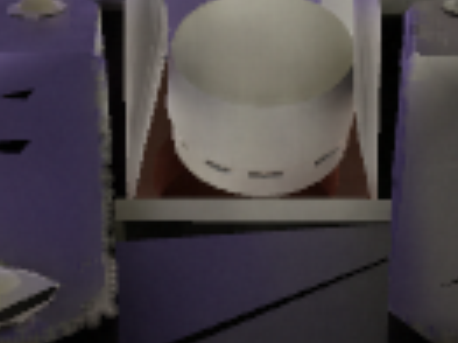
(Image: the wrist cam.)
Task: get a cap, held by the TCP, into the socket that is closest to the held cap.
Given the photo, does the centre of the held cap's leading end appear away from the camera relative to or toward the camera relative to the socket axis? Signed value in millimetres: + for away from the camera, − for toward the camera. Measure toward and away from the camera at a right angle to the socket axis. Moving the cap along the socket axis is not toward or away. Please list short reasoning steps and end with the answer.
Leading end at (260, 134), socket at (246, 170)
Gap along the axis ≈ 9.2 mm
Pushed straight in, it lands at (259, 190)
Its miss has a component of 19.9 px toward the camera
Scale that way ≈ 5.91 px/mm
Offset = 19.9 / 5.91 = 3.4 mm
=> -3.4
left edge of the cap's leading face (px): (173, 133)
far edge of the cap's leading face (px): (261, 77)
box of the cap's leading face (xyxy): [173, 78, 347, 196]
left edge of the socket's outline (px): (152, 169)
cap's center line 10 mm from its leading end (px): (262, 68)
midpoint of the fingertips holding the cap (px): (262, 3)
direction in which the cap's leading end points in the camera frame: [-0.04, 0.86, 0.51]
